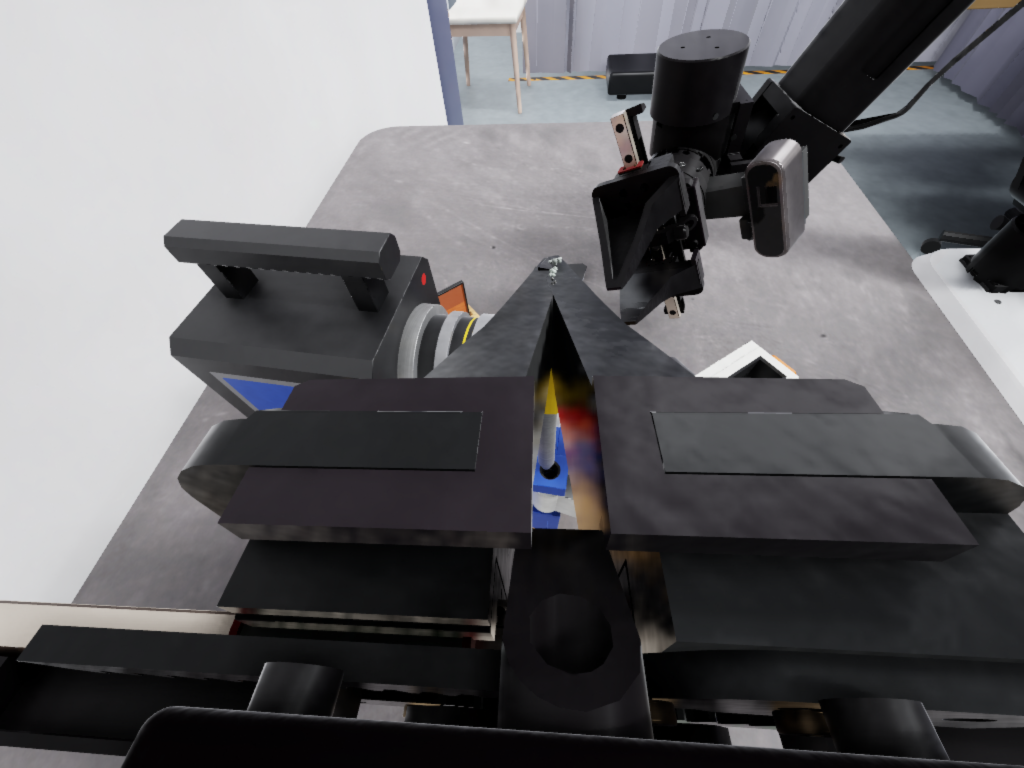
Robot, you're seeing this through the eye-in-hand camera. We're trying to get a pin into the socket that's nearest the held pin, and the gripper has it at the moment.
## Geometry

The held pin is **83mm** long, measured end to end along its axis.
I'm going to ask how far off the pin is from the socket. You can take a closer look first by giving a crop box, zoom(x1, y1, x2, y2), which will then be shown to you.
zoom(490, 400, 590, 500)
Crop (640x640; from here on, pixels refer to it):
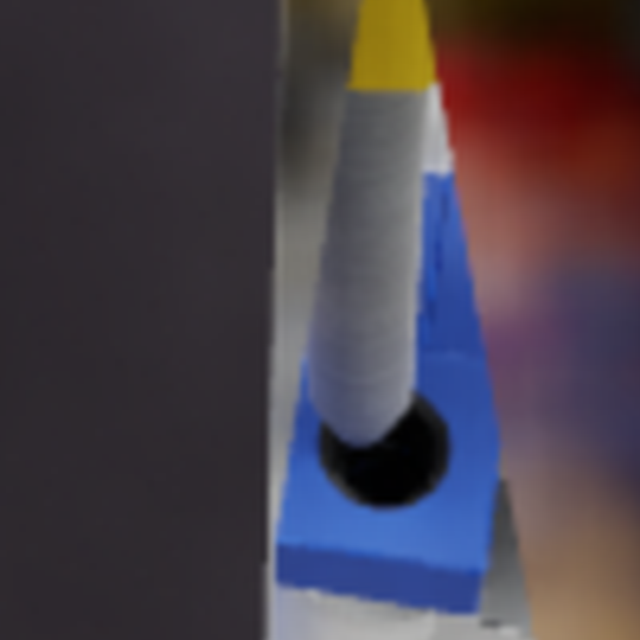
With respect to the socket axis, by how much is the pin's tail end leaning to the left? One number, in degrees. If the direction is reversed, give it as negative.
1
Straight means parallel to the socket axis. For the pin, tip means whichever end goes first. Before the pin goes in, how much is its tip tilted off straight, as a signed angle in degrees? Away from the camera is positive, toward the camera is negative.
-3°
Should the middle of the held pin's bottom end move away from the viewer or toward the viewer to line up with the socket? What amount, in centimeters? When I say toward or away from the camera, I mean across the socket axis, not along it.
0.0 cm
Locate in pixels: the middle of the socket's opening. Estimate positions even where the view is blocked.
(384, 446)
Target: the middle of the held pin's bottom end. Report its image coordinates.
(359, 418)
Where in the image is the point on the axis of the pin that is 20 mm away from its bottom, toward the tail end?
(361, 274)
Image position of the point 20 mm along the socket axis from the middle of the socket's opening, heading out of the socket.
(392, 325)
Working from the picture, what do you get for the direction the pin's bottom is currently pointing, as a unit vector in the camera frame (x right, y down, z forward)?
[0.06, 0.61, 0.79]
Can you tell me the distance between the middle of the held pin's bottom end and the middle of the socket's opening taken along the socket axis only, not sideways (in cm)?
0.5
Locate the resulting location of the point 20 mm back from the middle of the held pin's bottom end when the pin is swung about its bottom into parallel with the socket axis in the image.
(365, 291)
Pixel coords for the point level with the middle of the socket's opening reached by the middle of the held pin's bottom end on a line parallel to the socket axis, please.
(357, 448)
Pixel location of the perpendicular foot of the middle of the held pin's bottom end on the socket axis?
(386, 416)
